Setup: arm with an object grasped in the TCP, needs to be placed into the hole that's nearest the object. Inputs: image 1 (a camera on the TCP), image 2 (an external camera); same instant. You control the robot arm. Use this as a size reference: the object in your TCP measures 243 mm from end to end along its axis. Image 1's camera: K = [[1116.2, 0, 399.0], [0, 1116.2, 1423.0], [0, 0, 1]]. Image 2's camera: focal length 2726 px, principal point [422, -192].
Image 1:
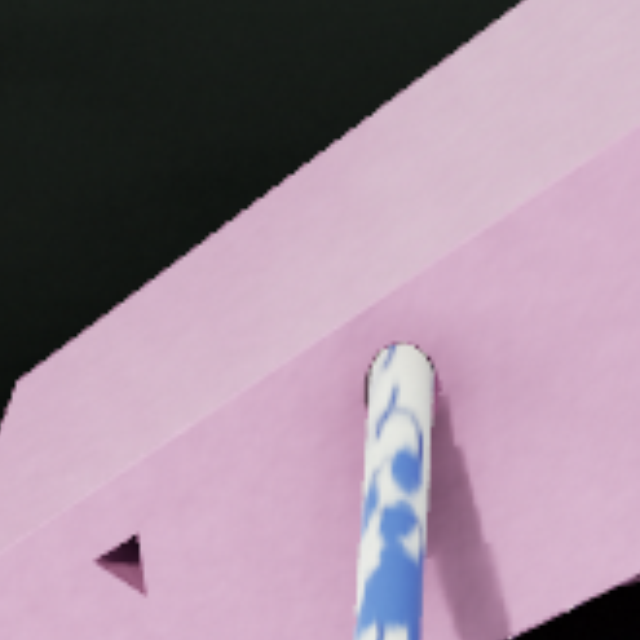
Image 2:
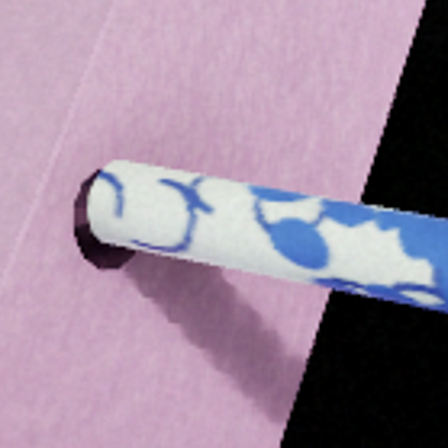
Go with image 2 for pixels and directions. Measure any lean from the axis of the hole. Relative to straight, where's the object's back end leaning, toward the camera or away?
It's leaning away from the camera.

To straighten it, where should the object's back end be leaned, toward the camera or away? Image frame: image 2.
It should be leaned toward the camera.

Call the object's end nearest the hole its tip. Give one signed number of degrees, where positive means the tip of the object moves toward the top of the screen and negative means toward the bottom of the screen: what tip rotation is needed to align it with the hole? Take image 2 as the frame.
-10.9

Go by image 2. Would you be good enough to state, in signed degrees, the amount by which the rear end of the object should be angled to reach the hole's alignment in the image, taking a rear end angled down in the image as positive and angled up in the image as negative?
-10.9°

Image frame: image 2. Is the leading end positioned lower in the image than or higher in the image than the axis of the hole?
higher

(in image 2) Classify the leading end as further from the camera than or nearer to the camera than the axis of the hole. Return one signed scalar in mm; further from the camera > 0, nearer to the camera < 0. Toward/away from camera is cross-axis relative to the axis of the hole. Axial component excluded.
-1

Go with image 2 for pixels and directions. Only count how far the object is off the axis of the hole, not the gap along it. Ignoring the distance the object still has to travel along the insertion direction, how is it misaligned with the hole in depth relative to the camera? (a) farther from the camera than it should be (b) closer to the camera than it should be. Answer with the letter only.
b
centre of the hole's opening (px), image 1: [401, 392]
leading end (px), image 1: [402, 374]
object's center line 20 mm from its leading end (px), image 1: [394, 517]
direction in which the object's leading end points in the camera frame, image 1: [0.04, -0.98, 0.21]
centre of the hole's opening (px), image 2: [108, 219]
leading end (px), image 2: [106, 199]
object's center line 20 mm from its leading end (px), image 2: [303, 237]
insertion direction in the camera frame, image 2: [-0.81, 0.12, 0.58]
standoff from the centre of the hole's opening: 1 mm
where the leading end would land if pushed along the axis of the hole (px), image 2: [100, 200]
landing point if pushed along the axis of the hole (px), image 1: [402, 371]
